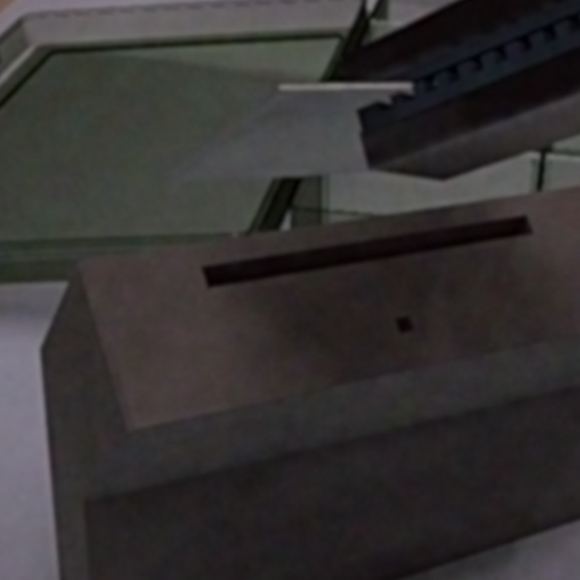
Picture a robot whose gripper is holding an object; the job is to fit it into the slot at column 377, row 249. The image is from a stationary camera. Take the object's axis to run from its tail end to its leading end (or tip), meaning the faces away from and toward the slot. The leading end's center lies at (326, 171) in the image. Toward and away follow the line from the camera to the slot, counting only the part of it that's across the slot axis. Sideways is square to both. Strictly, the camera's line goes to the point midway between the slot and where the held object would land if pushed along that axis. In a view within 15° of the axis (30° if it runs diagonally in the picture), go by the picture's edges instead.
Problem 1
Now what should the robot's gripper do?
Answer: Tilt the object's tail end 14° left, pivoting on its leading end. Move the object 15.1 mm right and 1.3 mm closer to the camera. Then guide it straight in.

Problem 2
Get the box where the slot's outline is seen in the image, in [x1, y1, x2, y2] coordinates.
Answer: [200, 214, 534, 288]

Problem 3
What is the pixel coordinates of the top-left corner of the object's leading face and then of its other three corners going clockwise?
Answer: (163, 177), (465, 161), (466, 166), (165, 183)

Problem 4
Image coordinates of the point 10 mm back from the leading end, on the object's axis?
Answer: (357, 152)

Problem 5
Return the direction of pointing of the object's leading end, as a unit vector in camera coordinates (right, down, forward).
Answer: [-0.60, 0.23, 0.77]

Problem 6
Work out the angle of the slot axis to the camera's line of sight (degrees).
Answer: 34°

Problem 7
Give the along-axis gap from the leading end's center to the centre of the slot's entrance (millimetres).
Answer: 7.7 mm

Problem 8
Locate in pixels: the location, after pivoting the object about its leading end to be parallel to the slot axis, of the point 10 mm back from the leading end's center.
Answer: (346, 143)

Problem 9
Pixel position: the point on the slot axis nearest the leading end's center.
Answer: (393, 230)

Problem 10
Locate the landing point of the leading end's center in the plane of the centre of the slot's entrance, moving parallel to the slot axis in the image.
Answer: (312, 192)
